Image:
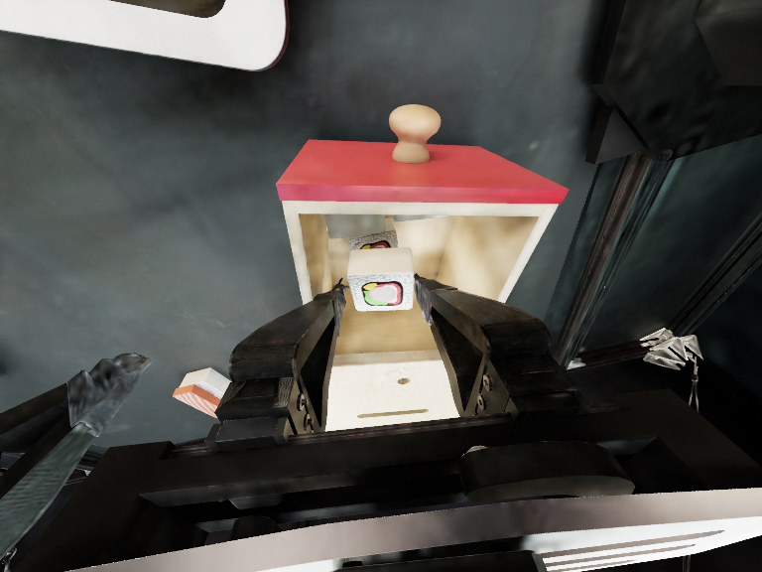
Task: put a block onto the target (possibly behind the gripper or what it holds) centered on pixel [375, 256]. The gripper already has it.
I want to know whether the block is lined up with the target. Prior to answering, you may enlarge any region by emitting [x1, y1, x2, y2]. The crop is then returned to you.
[330, 160, 470, 300]
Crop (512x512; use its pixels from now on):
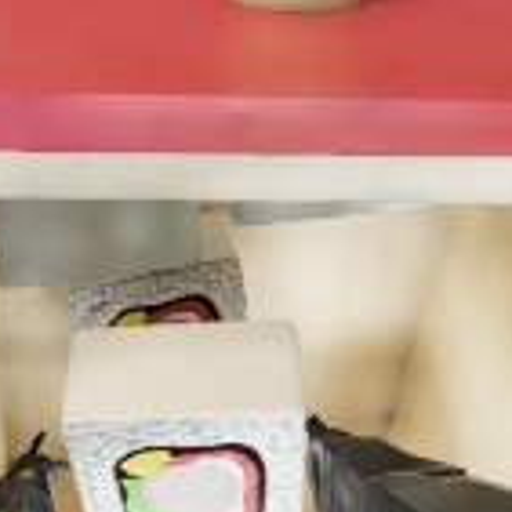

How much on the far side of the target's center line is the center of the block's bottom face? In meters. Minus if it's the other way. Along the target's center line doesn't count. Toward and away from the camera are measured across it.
-0.009

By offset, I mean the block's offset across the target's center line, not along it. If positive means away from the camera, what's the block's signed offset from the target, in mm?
-9 mm

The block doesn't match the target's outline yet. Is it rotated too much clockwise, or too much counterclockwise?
It's rotated too much clockwise.

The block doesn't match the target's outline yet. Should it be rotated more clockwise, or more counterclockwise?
It should be rotated more counterclockwise.

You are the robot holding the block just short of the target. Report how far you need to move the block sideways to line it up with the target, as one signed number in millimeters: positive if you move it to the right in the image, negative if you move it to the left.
-3 mm

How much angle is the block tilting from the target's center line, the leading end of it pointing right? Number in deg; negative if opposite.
7

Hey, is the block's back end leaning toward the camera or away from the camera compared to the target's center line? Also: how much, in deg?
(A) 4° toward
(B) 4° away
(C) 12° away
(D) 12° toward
C

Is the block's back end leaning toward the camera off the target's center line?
No
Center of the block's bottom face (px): [190, 393]
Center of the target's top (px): [166, 354]
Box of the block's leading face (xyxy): [68, 312, 298, 458]
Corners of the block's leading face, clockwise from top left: [68, 323], [298, 312], [292, 451], [102, 458]
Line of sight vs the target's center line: 34°
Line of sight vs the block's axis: 49°
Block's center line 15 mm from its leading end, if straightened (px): [199, 446]
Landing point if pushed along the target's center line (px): [176, 313]
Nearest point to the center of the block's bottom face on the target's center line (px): [179, 435]
